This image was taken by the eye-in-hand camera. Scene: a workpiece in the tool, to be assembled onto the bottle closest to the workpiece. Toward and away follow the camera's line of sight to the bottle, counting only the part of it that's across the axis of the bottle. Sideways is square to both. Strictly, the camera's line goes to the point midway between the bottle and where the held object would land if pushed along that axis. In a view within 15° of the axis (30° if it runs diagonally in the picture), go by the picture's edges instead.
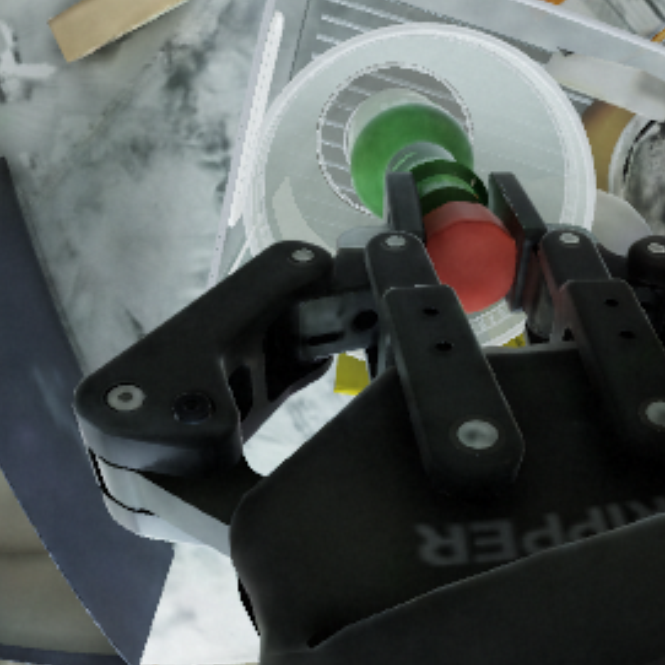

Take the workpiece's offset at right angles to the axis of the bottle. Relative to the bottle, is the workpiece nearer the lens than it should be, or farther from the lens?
Farther
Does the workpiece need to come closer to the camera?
Yes.
